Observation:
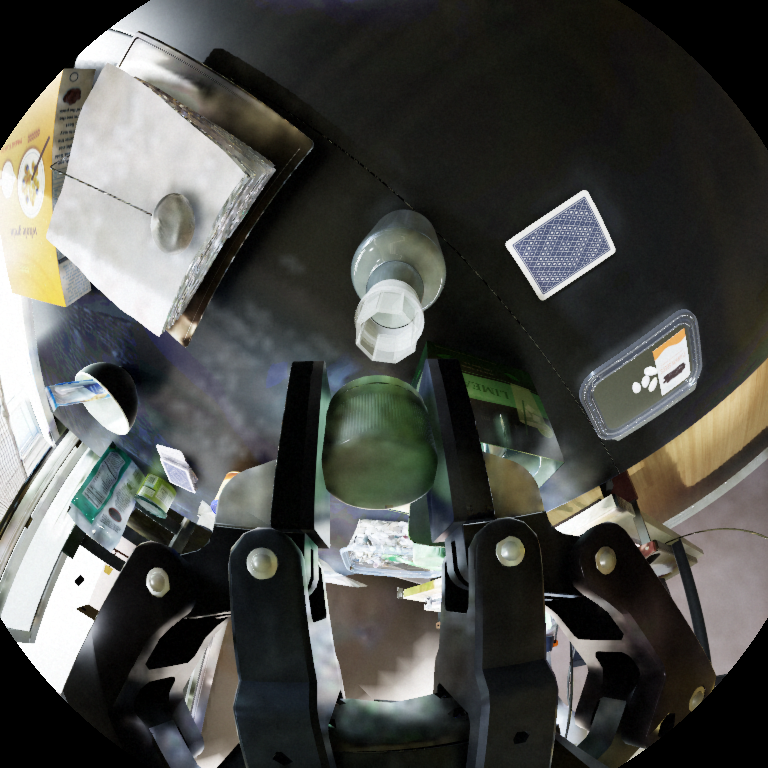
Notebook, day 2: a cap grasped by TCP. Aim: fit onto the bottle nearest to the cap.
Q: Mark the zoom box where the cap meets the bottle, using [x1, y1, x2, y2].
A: [240, 270, 500, 530]
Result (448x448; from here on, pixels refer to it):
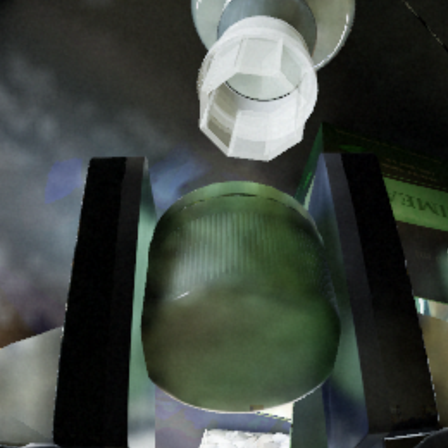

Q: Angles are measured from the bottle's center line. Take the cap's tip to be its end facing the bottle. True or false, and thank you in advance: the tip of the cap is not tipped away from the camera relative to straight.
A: False

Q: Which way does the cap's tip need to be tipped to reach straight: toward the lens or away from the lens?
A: Toward the lens, by 6°.

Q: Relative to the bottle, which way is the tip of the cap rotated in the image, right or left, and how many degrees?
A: Left, 8 degrees

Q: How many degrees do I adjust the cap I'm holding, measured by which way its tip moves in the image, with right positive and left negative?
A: 8°

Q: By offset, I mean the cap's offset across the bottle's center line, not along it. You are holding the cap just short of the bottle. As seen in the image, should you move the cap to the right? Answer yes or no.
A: No

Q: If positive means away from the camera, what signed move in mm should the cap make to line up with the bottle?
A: -6 mm

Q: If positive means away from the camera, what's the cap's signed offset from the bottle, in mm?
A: +6 mm

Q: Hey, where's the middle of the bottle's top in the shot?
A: (252, 115)

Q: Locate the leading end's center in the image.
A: (235, 253)

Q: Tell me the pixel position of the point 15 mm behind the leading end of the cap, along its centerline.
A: (239, 328)

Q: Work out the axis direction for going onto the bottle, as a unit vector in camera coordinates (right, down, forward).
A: [0.10, -0.61, 0.78]

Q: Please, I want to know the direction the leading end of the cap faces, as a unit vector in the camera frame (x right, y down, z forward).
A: [-0.05, -0.55, 0.84]

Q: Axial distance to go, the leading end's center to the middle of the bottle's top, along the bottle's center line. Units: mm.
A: 29 mm

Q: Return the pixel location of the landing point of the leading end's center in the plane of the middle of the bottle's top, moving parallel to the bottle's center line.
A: (253, 145)
